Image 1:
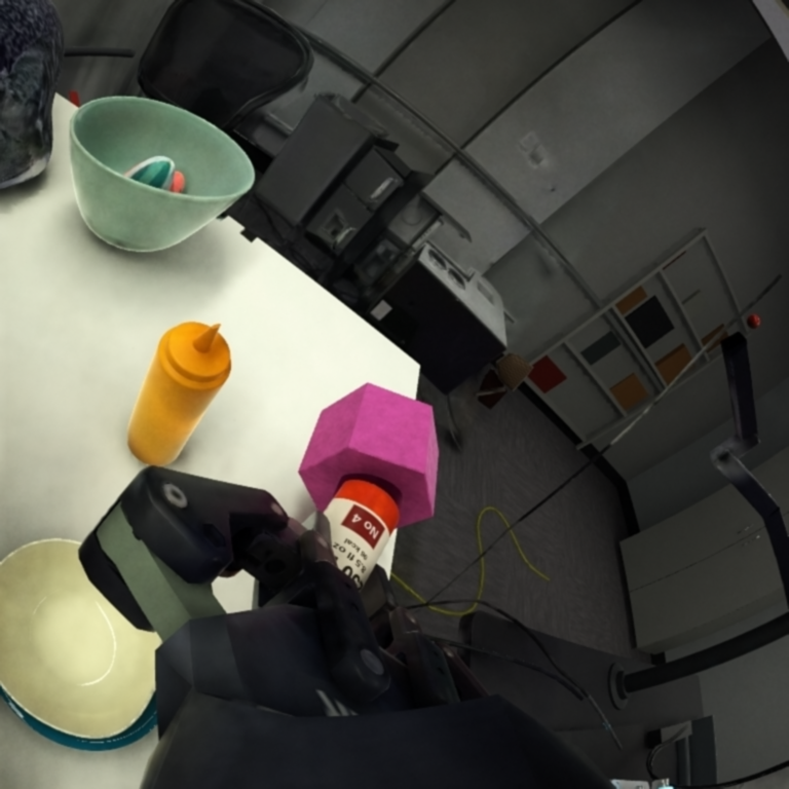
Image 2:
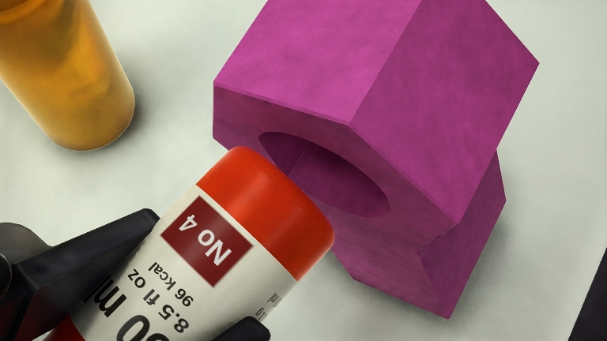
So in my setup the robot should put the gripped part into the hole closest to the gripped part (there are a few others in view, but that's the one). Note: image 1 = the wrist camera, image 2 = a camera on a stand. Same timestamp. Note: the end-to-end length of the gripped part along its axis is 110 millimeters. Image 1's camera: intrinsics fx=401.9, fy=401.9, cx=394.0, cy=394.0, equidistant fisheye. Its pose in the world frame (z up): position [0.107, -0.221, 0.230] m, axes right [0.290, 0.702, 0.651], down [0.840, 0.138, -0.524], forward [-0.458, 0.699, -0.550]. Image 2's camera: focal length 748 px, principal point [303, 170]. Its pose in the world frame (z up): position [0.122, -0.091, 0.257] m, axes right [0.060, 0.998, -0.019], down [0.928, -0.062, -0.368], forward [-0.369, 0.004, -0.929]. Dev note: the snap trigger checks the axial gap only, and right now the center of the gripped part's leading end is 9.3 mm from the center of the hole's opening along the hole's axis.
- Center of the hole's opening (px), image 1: [366, 496]
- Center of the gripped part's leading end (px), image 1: [369, 501]
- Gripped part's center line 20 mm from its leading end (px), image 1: [350, 532]
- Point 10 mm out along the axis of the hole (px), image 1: [363, 512]
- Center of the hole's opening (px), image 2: [322, 176]
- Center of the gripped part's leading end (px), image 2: [290, 188]
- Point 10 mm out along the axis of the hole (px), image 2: [302, 210]
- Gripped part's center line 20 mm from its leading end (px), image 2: [230, 250]
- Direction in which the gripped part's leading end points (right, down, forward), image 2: [0.68, -0.72, 0.15]
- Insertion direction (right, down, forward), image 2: [0.49, -0.82, 0.31]
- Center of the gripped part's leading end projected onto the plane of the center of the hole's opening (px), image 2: [309, 155]
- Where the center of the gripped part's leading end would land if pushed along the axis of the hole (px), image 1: [372, 486]

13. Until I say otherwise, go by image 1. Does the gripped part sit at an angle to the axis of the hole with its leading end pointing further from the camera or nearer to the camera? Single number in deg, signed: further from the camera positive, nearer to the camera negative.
2

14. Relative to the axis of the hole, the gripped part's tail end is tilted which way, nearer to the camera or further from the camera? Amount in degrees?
Nearer, 2 degrees

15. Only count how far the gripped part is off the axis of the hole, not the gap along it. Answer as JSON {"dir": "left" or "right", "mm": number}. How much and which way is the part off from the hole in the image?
{"dir": "right", "mm": 1.9}

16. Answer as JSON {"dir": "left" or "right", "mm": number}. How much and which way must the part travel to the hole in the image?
{"dir": "left", "mm": 1.9}

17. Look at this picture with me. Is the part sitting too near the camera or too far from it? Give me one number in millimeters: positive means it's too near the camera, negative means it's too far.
+9.8 mm

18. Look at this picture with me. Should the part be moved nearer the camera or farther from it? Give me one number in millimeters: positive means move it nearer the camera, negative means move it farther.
-9.8 mm

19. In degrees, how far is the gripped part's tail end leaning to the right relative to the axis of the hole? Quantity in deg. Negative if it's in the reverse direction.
-16

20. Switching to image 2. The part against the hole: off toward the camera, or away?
toward the camera
